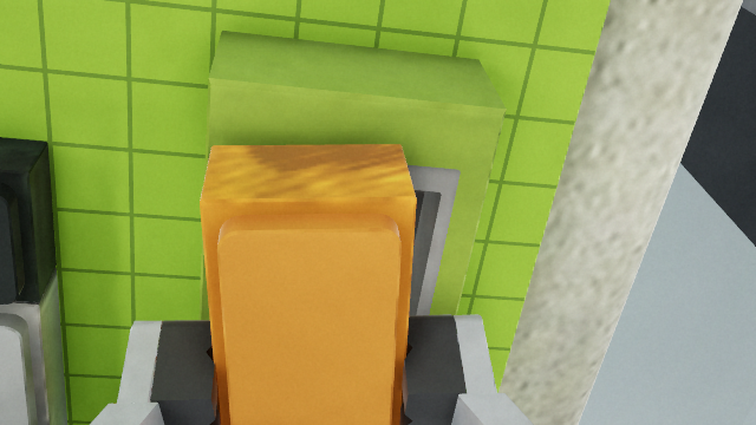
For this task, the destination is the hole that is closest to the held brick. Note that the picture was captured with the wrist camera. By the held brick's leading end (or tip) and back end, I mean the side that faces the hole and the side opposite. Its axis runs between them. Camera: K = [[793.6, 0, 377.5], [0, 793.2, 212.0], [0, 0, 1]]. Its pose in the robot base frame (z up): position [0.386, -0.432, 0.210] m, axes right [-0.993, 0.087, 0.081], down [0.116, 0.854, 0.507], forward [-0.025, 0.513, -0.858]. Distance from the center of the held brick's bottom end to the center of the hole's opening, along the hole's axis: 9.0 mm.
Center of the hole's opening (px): x=325, y=329
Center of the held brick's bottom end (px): x=309, y=299
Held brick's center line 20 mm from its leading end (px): x=311, y=371
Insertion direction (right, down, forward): [-0.08, -0.51, 0.86]
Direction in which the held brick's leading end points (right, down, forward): [-0.09, -0.49, 0.86]
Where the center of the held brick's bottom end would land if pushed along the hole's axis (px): x=309, y=272
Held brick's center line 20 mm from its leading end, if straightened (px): x=310, y=372

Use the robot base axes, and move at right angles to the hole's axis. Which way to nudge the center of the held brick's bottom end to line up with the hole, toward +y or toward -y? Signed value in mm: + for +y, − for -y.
14.6

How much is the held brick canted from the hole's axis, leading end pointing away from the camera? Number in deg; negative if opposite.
0.8

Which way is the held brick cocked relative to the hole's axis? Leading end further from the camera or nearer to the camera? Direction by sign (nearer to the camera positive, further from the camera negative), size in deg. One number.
-0.8

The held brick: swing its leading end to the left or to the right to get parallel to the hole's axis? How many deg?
Right, 0.5°

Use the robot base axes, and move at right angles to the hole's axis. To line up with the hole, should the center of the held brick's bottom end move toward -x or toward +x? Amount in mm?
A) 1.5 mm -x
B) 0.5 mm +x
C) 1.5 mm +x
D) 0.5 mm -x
A

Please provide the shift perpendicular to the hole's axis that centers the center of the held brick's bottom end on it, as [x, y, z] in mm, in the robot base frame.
[-1.5, 14.6, 0.0]

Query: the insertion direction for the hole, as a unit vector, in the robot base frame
[0.00, 0.00, -1.00]

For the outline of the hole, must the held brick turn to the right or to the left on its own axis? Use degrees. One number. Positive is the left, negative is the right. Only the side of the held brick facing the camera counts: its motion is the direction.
-6.2

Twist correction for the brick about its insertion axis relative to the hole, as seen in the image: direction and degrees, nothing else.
clockwise 6.2°

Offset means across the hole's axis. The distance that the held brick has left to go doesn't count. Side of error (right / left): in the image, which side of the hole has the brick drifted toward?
Left

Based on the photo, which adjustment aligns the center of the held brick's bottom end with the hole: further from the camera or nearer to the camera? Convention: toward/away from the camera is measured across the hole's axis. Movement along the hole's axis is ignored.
Further

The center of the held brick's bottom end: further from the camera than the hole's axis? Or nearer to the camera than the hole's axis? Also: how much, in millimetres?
Nearer, 14.3 mm
